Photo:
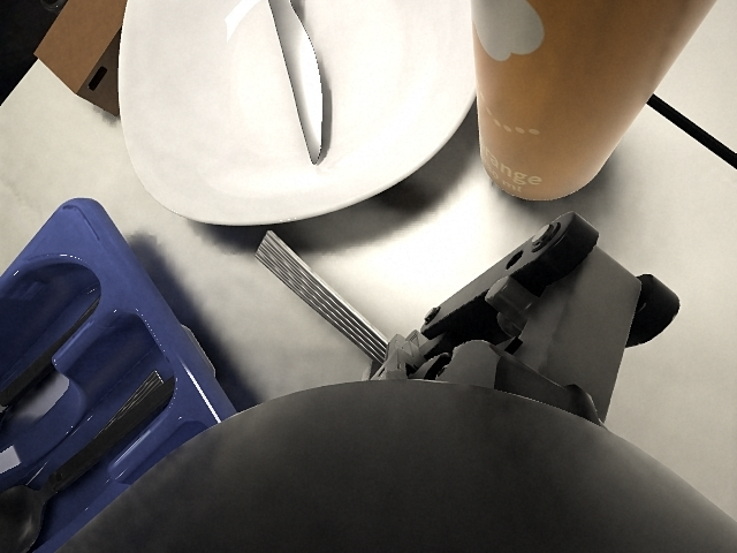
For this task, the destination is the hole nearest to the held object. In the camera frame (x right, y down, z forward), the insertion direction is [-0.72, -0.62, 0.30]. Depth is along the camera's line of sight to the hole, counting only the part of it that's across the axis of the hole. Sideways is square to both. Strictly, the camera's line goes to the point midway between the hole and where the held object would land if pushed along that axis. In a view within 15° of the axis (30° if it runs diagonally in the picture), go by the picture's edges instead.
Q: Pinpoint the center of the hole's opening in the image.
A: (97, 78)

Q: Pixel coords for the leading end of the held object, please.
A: (261, 242)

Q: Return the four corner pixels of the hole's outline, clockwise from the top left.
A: (101, 65), (108, 69), (93, 91), (86, 87)

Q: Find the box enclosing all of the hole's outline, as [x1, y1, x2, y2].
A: [86, 65, 108, 91]

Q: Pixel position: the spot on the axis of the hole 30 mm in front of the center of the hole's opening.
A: (122, 100)

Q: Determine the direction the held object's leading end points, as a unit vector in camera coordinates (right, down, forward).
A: [-0.71, -0.60, 0.36]

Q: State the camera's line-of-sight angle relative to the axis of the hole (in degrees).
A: 32

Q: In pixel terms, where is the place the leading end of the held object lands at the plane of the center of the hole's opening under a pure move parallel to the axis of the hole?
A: (83, 75)

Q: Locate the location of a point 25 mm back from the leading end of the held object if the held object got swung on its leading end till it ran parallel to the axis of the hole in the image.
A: (294, 273)

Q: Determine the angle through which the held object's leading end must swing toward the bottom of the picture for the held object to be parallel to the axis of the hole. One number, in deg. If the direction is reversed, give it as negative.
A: 0

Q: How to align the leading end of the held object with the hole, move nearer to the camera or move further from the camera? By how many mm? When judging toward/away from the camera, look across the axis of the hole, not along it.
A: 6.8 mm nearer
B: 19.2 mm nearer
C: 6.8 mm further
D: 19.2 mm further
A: C

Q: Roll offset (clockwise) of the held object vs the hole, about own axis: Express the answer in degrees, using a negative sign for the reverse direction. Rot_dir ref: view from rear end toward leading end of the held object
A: -11

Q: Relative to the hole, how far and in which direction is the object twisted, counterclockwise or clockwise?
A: It's twisted 11° counterclockwise.

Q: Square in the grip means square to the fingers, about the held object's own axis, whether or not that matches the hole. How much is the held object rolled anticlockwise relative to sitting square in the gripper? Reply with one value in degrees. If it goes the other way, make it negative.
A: +12

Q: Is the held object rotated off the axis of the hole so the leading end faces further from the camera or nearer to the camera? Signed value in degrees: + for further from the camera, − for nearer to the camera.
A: +3

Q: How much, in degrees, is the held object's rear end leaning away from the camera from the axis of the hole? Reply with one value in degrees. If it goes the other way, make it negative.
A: -3
